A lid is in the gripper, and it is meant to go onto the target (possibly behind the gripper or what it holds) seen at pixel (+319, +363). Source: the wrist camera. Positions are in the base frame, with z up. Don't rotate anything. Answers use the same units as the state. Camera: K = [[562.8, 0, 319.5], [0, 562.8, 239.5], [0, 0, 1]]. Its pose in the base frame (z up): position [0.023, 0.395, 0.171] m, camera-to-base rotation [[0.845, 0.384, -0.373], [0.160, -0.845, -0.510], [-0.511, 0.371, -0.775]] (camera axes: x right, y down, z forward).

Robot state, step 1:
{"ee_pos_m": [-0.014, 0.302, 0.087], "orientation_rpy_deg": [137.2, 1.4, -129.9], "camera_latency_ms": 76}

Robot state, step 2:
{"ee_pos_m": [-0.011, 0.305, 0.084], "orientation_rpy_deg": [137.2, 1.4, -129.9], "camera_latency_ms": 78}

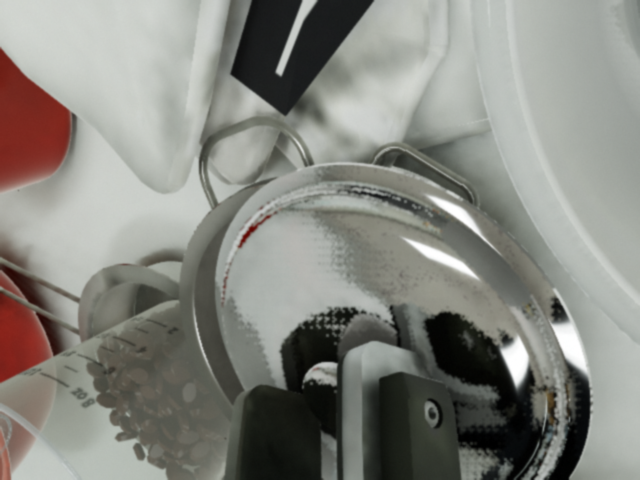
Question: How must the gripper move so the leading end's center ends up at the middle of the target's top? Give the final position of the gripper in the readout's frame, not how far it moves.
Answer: [-0.026, 0.291, 0.081]

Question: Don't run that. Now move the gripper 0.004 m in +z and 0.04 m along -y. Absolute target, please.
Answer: [-0.011, 0.265, 0.088]

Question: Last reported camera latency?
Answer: 78 ms
